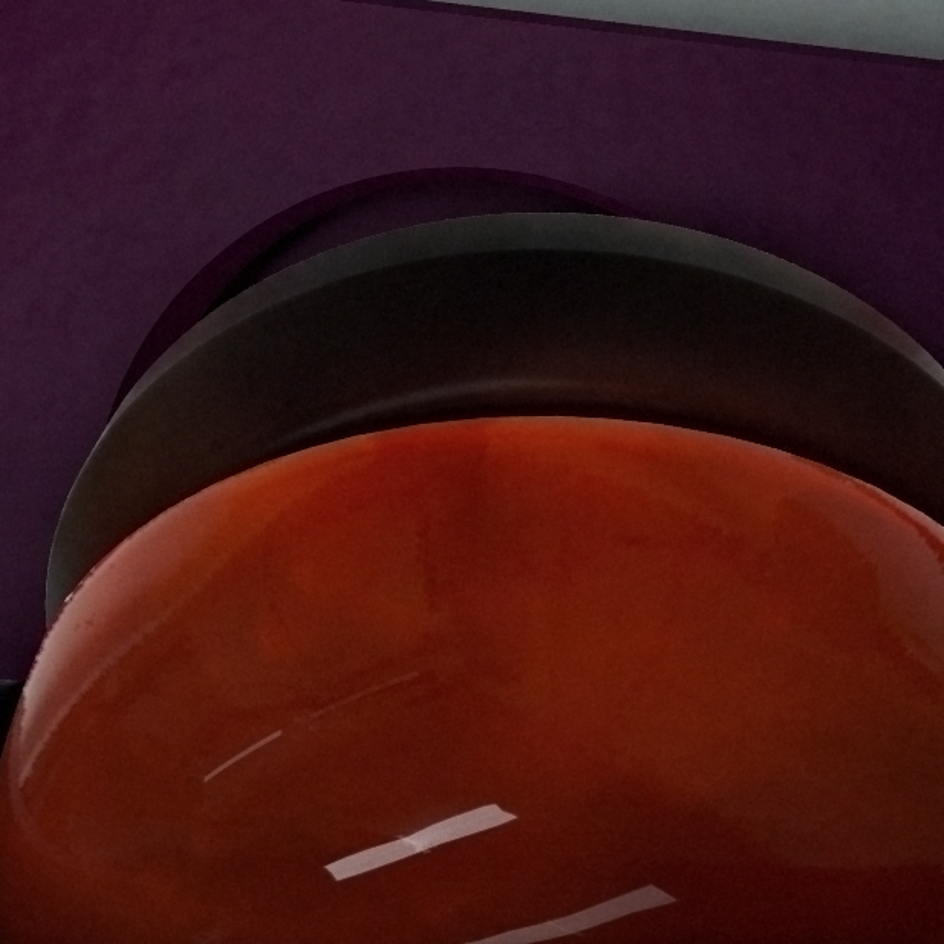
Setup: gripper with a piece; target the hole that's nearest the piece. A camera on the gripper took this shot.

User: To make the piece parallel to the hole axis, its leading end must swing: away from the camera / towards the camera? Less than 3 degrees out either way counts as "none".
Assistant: away
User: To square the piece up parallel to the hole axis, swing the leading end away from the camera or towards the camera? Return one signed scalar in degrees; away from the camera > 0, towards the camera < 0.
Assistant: +24.8
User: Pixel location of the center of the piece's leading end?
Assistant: [532, 644]
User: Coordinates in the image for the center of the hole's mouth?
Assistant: [457, 553]
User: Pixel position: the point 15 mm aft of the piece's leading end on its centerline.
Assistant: [532, 807]
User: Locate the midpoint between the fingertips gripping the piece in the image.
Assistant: [528, 726]
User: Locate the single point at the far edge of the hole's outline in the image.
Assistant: [424, 889]
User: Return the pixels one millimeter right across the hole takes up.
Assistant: 10.0
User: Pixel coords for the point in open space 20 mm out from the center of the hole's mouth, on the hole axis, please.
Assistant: [441, 620]
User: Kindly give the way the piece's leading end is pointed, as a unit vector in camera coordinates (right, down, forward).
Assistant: [0.06, -0.58, 0.81]
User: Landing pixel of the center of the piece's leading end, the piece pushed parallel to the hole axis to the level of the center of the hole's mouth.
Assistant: [530, 561]
